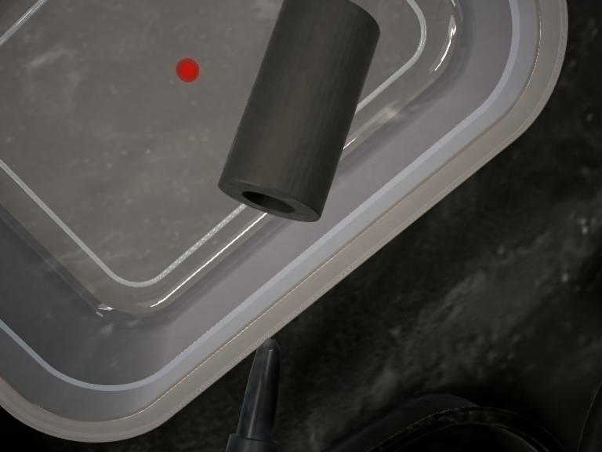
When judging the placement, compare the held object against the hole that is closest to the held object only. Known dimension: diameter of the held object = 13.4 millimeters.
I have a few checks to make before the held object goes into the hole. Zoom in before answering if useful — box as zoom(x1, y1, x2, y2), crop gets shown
zoom(150, 102, 500, 452)
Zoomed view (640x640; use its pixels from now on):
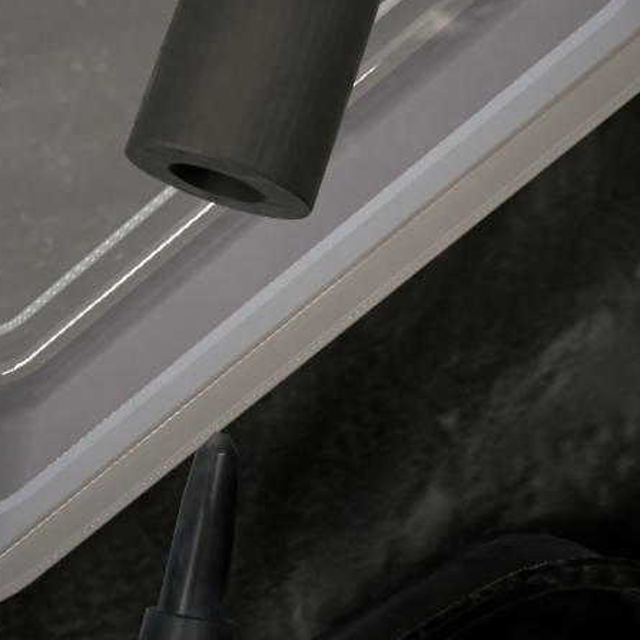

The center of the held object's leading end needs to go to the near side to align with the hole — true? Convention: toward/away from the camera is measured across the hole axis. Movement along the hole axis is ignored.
No

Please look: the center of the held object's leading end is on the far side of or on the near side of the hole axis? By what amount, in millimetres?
8.4 mm to the near side

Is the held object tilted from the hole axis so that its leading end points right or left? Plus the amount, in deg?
9° left
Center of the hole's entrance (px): (217, 183)
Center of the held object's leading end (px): (221, 433)
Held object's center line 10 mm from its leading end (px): (208, 511)
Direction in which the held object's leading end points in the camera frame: [0.16, -0.97, 0.20]
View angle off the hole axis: 78°
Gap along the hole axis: 32.8 mm
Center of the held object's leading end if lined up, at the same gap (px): (140, 408)
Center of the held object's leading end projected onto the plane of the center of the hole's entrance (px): (299, 197)
